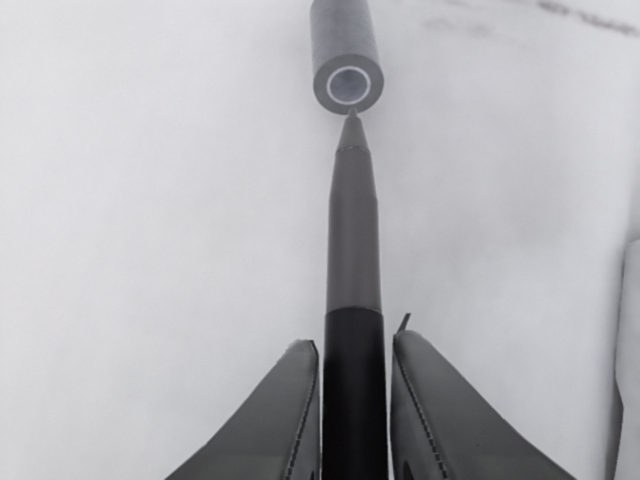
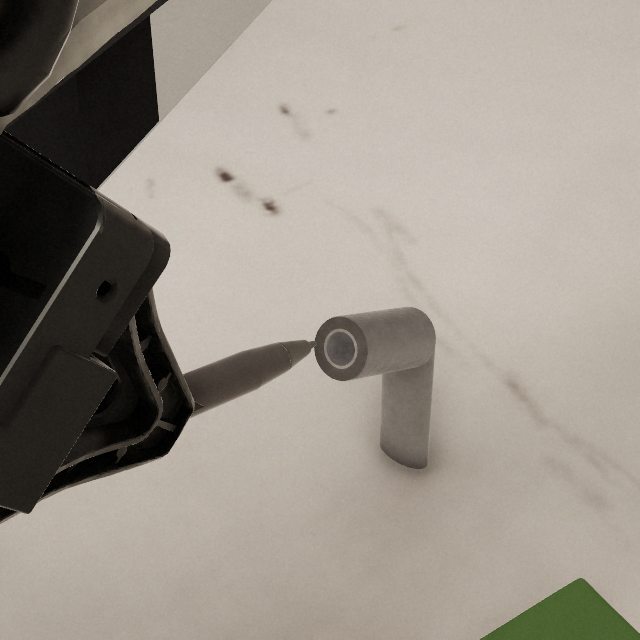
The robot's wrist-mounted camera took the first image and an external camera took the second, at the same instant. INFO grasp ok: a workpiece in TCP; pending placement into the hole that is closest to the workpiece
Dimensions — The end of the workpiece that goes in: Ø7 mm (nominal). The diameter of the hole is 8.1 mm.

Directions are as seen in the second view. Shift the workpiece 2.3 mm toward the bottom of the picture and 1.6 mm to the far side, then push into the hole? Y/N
No. Swing the workpiece's back end 10° toward the top of the picture and 12° to the near side, pivoting on its leading end. Then make that move, and push it straight in.
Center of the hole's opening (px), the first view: (348, 86)
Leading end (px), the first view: (352, 107)
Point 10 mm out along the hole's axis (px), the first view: (352, 113)
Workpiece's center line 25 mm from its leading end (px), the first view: (353, 218)
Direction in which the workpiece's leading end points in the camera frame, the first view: [0.02, -0.90, 0.43]
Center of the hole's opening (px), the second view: (340, 348)
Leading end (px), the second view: (316, 342)
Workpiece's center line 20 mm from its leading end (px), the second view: (254, 368)
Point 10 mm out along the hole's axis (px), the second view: (316, 352)
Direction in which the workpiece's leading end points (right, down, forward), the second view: [0.68, -0.27, 0.68]
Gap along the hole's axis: 11.8 mm
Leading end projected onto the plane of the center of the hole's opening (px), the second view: (344, 338)
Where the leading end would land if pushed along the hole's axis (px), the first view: (348, 74)
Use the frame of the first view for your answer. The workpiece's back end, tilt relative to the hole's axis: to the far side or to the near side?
Far side
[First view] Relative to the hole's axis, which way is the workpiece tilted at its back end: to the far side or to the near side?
Far side
